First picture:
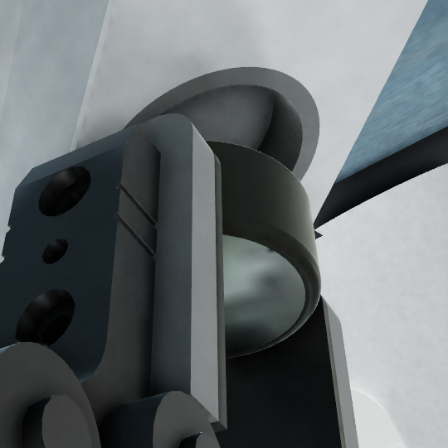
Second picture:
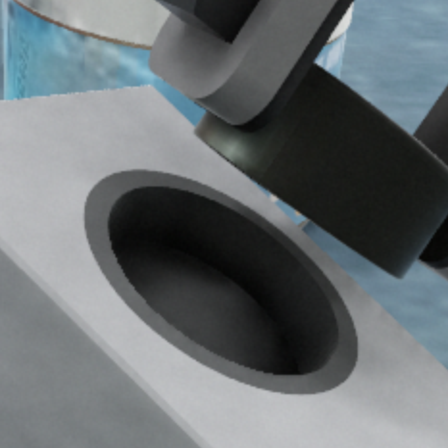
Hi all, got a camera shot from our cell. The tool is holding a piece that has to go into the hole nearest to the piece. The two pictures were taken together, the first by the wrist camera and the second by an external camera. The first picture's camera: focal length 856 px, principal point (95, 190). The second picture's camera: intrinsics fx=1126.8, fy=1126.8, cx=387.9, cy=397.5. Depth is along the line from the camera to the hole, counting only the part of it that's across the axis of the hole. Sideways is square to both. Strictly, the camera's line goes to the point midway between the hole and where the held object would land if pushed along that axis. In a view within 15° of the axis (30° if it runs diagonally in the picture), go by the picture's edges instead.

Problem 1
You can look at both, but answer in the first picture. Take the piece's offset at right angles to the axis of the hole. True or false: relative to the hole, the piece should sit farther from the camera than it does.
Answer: True
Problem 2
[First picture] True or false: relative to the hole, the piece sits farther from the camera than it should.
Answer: False
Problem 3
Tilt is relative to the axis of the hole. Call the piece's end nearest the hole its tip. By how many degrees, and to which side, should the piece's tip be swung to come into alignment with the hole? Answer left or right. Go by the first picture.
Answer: 22 degrees, left
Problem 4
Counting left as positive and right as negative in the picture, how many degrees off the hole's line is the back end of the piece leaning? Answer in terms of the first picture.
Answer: 22°
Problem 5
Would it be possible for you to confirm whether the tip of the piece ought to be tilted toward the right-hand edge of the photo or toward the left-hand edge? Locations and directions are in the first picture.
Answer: It ought to be tilted toward the left-hand edge.
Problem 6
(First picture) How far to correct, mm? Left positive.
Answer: -4.7 mm
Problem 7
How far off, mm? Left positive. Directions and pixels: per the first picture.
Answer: 4.7 mm
